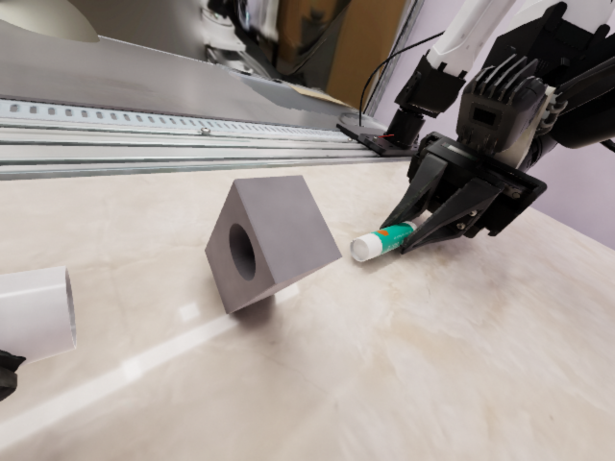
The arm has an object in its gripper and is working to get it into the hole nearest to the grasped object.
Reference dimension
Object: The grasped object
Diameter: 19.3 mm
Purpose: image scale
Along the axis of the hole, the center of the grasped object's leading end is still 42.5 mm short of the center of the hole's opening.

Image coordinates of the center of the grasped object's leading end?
(71, 306)
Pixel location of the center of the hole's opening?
(241, 252)
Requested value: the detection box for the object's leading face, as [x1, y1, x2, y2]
[65, 265, 76, 348]
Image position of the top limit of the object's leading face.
(66, 265)
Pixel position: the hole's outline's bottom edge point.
(249, 281)
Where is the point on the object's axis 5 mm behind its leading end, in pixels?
(38, 313)
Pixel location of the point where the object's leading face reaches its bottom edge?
(76, 348)
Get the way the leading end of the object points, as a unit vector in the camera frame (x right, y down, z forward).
[0.70, -0.09, 0.71]
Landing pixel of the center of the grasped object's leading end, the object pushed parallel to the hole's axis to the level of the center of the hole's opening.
(241, 256)
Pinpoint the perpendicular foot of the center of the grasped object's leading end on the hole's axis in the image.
(68, 300)
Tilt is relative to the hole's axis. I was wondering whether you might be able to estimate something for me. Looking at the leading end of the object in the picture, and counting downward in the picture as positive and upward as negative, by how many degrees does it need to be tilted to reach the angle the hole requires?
-5°
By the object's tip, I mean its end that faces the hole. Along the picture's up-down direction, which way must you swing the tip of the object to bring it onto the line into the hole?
Upward
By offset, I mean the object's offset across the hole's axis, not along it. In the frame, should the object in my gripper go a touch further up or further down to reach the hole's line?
up
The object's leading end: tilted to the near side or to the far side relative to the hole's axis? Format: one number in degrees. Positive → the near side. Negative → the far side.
-7
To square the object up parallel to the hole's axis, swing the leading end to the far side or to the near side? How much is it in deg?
7° to the near side
